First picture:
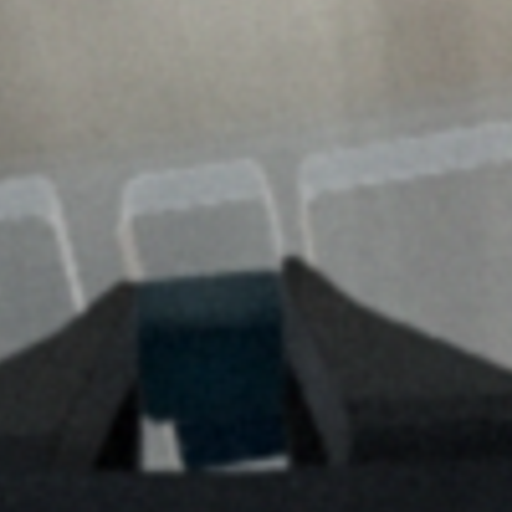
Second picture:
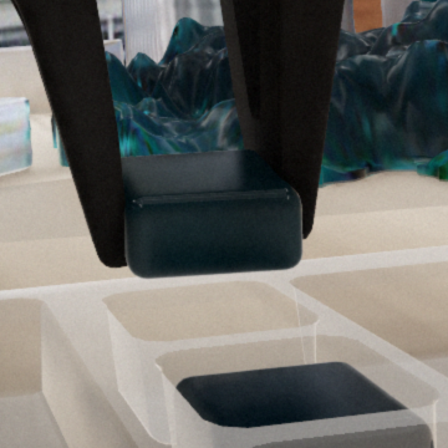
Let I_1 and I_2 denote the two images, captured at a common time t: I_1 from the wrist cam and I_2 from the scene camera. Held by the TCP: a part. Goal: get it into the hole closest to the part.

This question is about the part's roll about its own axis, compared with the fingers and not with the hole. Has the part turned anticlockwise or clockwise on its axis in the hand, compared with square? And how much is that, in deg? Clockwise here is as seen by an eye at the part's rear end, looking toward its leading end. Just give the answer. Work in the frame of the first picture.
anticlockwise, 1.5 degrees
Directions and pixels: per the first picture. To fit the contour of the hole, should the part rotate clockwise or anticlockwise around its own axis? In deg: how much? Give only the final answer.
anticlockwise, 5.8 degrees
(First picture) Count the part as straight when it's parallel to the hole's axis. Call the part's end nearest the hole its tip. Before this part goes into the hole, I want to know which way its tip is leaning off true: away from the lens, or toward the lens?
Toward the lens
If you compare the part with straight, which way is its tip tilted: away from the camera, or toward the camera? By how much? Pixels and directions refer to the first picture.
Toward the camera, 8.7 degrees
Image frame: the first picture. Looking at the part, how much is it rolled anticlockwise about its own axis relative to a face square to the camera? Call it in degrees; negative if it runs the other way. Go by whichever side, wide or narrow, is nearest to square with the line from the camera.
-1.3
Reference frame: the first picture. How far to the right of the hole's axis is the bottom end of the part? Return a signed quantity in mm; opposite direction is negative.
-0.3
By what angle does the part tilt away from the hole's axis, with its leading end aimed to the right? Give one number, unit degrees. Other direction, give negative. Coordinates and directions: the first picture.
-0.6
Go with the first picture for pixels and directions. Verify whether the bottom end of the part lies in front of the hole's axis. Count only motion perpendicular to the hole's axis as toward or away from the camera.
no
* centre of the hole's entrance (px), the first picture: (207, 275)
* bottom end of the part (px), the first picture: (209, 321)
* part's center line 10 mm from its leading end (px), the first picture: (214, 374)
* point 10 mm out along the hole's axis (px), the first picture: (211, 316)
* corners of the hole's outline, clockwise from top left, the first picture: (113, 219), (273, 192), (296, 327), (144, 352)
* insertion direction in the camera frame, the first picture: [-0.11, -0.46, 0.88]
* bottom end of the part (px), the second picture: (200, 249)
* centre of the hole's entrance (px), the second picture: (204, 308)
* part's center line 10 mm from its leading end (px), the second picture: (198, 170)
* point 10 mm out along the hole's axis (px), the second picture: (198, 228)
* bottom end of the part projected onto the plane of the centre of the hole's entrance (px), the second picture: (205, 313)
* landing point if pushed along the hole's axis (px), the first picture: (206, 289)
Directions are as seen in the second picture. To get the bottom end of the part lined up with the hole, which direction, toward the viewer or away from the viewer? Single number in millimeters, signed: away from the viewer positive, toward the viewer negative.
2.3
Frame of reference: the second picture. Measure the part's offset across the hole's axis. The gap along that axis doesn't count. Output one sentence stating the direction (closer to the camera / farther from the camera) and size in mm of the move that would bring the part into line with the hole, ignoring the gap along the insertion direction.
Move it 2.3 mm farther from the camera.
